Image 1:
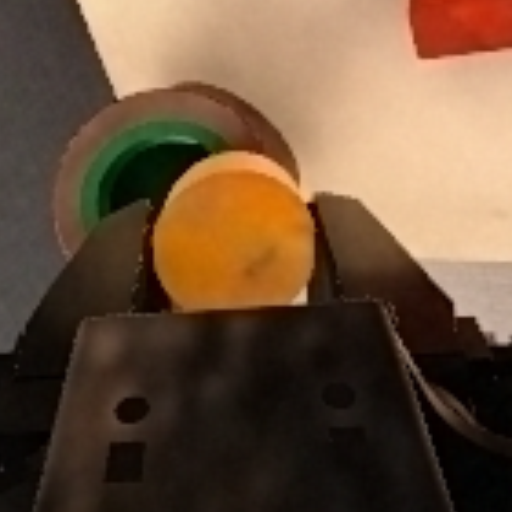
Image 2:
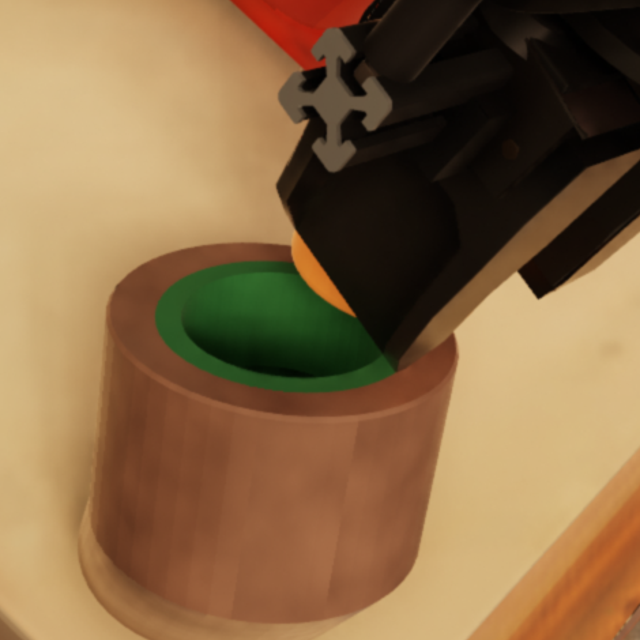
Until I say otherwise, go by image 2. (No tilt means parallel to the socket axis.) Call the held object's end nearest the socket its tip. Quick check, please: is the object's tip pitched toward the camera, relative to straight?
No
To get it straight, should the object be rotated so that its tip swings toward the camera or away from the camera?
Toward the camera
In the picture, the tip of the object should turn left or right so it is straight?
right
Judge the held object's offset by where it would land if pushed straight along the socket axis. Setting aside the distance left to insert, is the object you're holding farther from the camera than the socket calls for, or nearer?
Farther
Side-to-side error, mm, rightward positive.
11.7 mm
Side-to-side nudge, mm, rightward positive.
-11.7 mm
